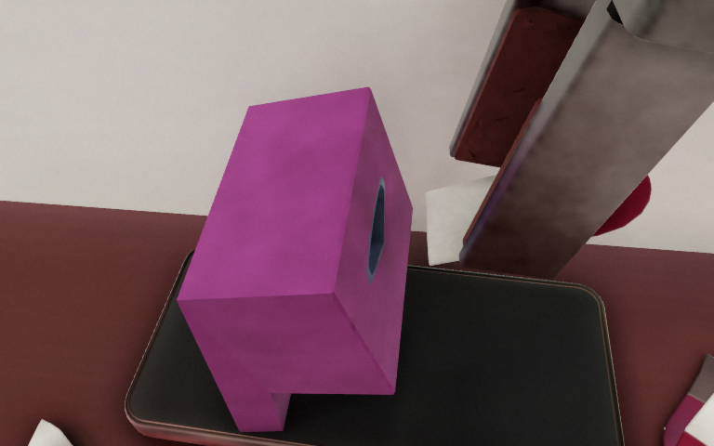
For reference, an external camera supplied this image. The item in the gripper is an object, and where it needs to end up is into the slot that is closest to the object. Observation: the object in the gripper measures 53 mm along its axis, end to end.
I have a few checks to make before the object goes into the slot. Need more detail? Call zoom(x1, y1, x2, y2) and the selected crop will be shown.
zoom(274, 6, 714, 446)
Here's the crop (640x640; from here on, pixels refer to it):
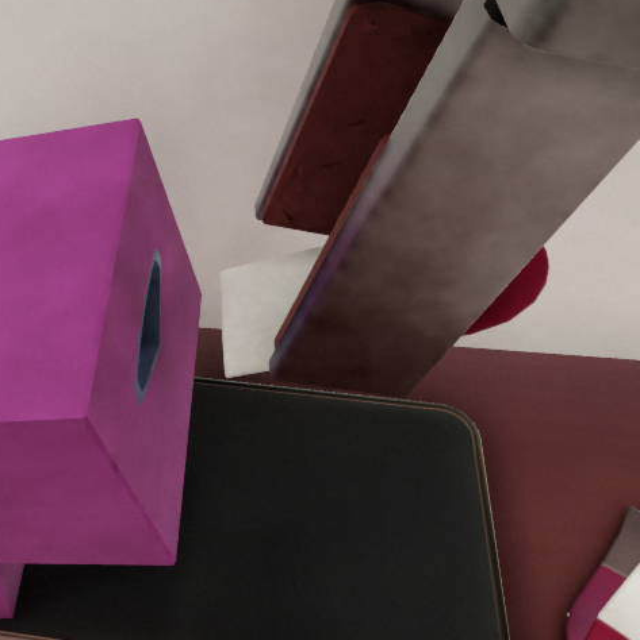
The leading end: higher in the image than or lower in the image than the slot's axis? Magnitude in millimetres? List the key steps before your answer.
Leading end at (224, 324), slot at (152, 327)
Gap along the axis ≈ 13.4 mm
Pushed straight in, it lands at (152, 329)
Its miss has a component of 1.9 px toward the bottom of the picture
Scale that way ≈ 5.42 px/mm
Offset = 1.9 / 5.42 = 0.4 mm
So: Lower, 0.4 mm
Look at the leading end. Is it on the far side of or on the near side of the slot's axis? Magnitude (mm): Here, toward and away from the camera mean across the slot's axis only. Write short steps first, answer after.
Leading end at (224, 324), slot at (152, 327)
Gap along the axis ≈ 13.4 mm
Pushed straight in, it lands at (152, 329)
Its miss has a component of 0.1 px to the far side
Scale that way ≈ 1.51 px/mm
Offset = 0.1 / 1.51 = 0.1 mm
So: Far side, 0.1 mm
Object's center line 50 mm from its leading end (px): (524, 261)
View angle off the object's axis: 79°
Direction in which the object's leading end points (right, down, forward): [-0.93, 0.20, 0.31]
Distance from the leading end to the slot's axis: 0.4 mm
